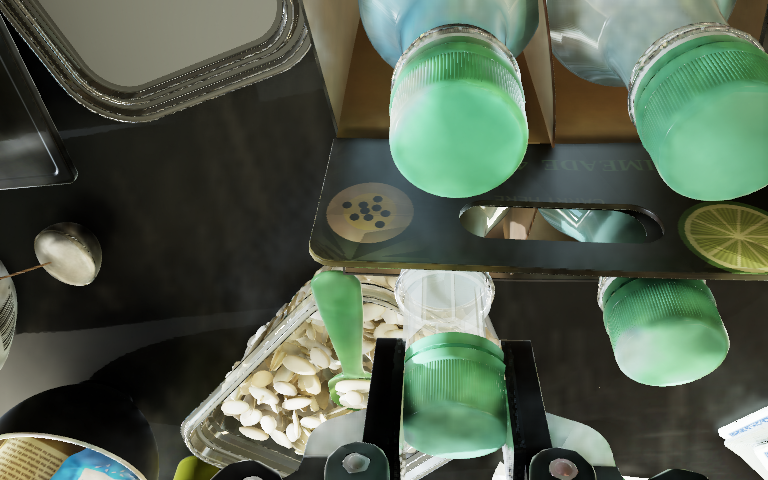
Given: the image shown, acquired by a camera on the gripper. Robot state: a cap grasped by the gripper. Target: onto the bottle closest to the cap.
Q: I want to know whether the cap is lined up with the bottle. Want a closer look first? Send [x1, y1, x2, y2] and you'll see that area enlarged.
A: [350, 270, 540, 460]
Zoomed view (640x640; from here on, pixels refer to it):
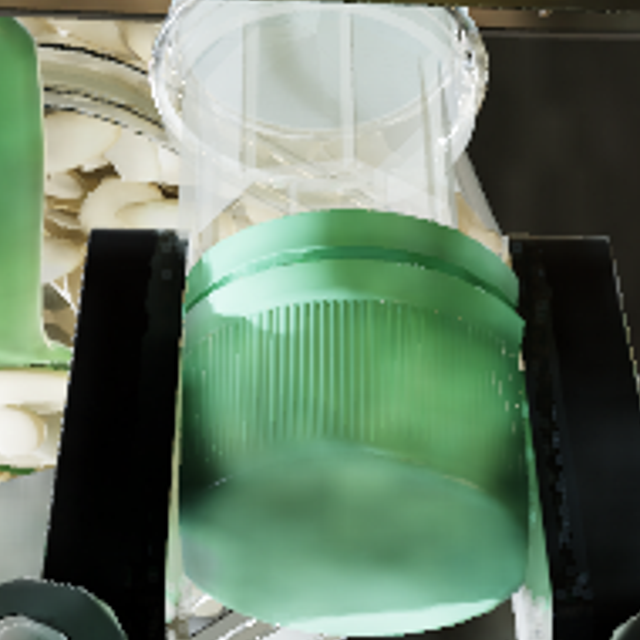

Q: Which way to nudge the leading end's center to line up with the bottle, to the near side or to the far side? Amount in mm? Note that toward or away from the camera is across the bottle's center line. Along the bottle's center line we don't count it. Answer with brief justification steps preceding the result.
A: Leading end at (350, 310), bottle at (319, 254)
Gap along the axis ≈ 3.2 mm
Pushed straight on, it lands at (349, 275)
Its miss has a component of 21.1 px to the far side
Scale that way ≈ 8.92 px/mm
Offset = 21.1 / 8.92 = 2.4 mm
=> 2.4 mm to the near side

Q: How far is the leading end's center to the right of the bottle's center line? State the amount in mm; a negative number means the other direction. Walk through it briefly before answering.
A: Leading end at (350, 310), bottle at (319, 254)
Gap along the axis ≈ 3.2 mm
Pushed straight on, it lands at (349, 275)
Its miss has a component of 29.1 px right
Scale that way ≈ 13.89 px/mm
Offset = 29.1 / 13.89 = 2.1 mm
=> 2.1

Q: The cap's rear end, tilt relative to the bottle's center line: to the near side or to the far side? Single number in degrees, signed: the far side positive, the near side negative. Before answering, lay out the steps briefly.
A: If it were straight, the cap would be seen about 52° from end-on
It's seen about 56° from end-on
Its rear end leans 56 - 52 = 4° to the far side, so its leading end points to the near side
=> 4
